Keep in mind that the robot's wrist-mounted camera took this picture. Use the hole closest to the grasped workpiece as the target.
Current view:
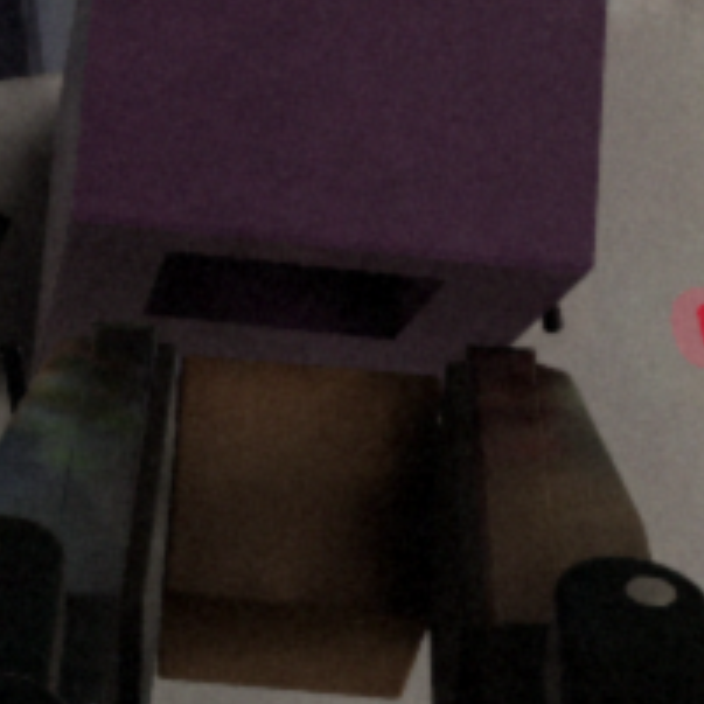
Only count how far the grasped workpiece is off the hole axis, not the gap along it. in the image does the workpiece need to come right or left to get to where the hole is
left
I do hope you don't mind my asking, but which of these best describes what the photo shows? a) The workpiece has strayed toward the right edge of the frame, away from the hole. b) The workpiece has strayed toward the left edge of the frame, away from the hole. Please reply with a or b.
a
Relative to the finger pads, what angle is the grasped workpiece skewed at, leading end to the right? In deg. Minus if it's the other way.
0
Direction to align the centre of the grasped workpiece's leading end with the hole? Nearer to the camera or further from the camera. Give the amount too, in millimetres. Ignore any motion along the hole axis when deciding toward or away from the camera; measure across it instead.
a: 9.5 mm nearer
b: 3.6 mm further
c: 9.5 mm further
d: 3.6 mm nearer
d
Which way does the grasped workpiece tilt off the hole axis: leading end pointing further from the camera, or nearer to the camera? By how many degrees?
Further, 13 deg
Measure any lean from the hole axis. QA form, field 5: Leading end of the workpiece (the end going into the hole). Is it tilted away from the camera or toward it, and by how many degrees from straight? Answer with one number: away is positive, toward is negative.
13°
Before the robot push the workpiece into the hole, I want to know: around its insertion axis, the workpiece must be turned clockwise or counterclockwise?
Clockwise
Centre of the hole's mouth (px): (287, 297)
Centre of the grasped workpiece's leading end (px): (301, 416)
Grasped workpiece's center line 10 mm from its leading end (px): (294, 533)
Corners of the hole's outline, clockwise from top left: (167, 250), (446, 279), (394, 340), (142, 314)
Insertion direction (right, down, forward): [0.09, -0.97, 0.21]
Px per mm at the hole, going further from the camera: 3.1
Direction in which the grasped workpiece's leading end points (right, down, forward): [0.09, -0.90, 0.43]
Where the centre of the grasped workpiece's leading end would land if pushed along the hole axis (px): (309, 310)
